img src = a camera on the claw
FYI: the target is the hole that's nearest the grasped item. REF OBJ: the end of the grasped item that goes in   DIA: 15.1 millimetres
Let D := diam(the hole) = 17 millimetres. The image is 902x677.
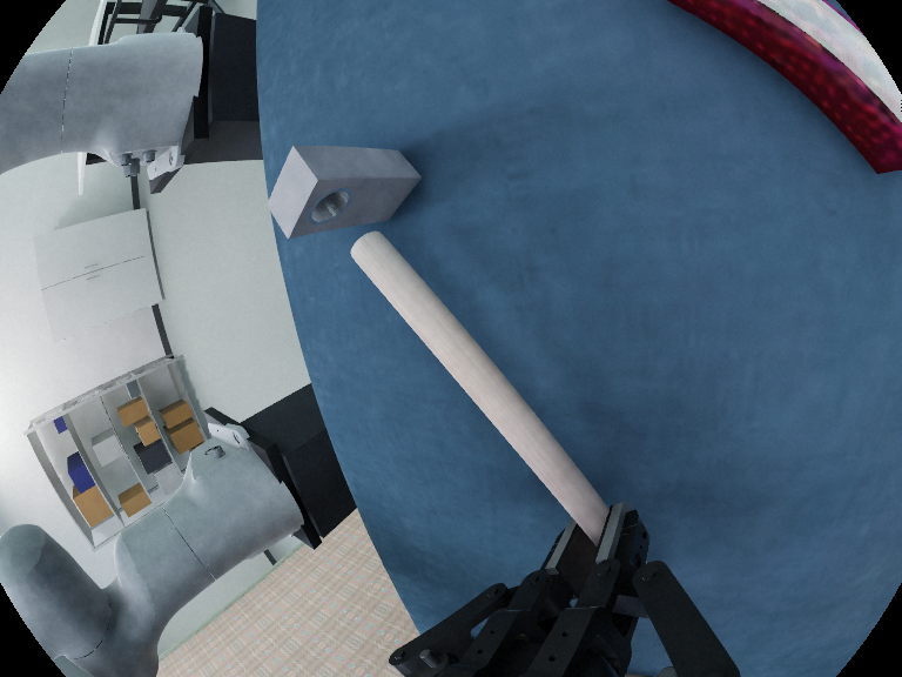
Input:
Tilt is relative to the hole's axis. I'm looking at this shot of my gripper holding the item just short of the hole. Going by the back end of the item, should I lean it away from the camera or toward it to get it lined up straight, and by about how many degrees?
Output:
Toward the camera, 3°
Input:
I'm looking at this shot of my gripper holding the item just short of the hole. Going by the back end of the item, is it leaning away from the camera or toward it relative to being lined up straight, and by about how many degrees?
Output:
Away from the camera, 3°
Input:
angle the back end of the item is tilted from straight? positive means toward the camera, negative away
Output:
-3°
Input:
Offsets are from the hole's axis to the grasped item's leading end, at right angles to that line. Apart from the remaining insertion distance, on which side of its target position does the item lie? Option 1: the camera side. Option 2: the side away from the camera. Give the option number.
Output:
2
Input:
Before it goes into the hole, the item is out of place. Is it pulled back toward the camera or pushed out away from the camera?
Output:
Pushed out
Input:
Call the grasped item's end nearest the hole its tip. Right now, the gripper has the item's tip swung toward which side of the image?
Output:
Left
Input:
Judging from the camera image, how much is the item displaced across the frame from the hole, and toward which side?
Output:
2.5 mm toward the right
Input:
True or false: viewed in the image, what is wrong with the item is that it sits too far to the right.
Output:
True
